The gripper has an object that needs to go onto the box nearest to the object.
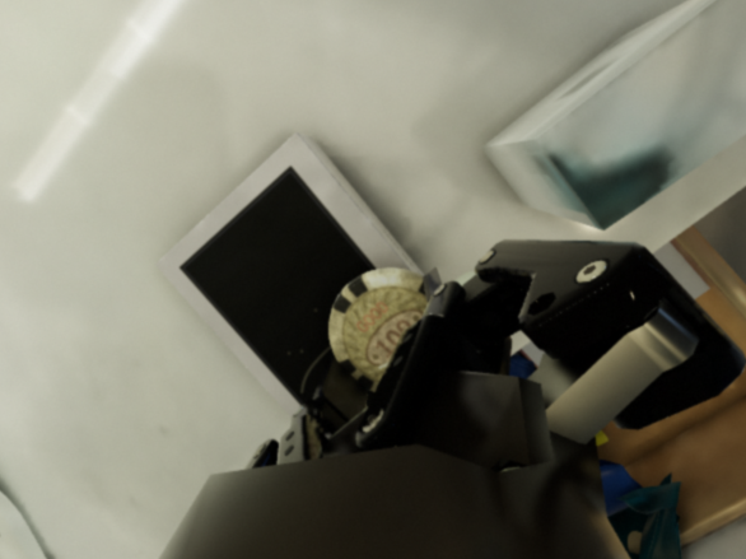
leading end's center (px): (394, 330)
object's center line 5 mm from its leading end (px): (394, 335)
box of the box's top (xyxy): [153, 130, 537, 515]
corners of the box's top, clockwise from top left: (153, 264), (296, 130), (537, 424), (376, 515)
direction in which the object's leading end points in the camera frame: [0.10, -0.25, 0.96]
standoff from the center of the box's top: 11.4 mm
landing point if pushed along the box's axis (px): (394, 320)
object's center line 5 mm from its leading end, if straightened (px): (394, 335)

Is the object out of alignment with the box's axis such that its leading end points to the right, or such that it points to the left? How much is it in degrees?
left, 2°

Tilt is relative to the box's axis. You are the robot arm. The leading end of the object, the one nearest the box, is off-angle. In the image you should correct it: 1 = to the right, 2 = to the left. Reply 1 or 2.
1

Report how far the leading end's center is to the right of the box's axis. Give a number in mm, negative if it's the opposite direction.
23.4

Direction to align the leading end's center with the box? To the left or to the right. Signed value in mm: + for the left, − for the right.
23.4

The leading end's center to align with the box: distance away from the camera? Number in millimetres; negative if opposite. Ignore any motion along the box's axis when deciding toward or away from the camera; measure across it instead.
16.6

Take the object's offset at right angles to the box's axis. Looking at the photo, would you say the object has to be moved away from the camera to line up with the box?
Yes
